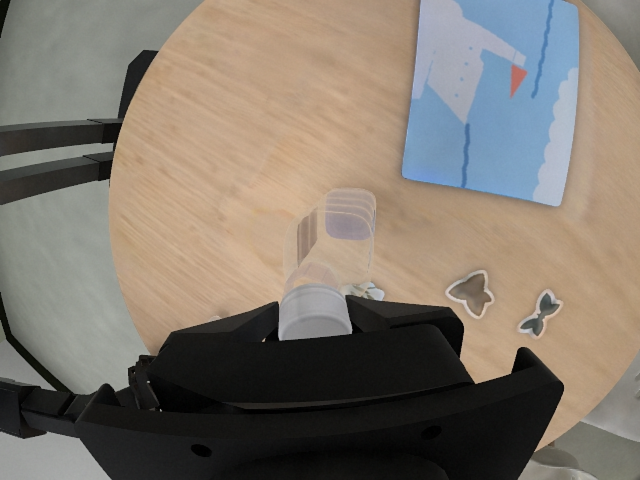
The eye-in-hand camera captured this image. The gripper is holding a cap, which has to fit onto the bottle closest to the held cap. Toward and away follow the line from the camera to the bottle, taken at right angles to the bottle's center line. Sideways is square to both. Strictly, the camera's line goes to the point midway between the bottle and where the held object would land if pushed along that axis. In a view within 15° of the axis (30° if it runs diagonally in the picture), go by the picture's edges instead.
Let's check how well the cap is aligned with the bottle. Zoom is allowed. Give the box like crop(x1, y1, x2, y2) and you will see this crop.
crop(260, 220, 400, 360)
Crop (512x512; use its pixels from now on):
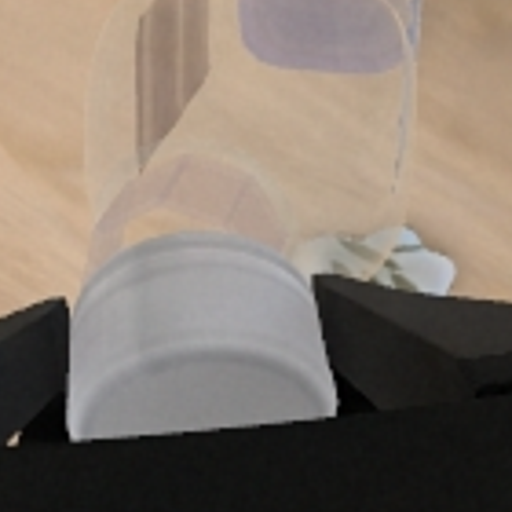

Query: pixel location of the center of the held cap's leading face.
[193, 313]

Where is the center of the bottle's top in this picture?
[172, 288]

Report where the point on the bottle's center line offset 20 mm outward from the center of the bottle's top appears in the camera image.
[133, 362]

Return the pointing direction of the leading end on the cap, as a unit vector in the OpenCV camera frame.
[-0.08, -0.54, 0.84]

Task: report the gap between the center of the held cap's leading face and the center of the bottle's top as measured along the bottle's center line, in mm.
6 mm

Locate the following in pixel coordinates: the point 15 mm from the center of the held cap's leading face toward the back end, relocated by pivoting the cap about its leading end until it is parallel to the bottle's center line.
[166, 371]

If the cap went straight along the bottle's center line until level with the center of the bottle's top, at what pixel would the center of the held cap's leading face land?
[203, 292]

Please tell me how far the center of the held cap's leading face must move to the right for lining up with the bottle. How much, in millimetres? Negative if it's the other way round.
-4

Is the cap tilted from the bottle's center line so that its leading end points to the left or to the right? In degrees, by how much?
left, 21°

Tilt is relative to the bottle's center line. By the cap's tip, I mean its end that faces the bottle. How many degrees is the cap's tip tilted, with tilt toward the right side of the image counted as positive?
-21°

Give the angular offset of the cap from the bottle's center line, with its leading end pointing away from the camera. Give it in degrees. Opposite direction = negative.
-8
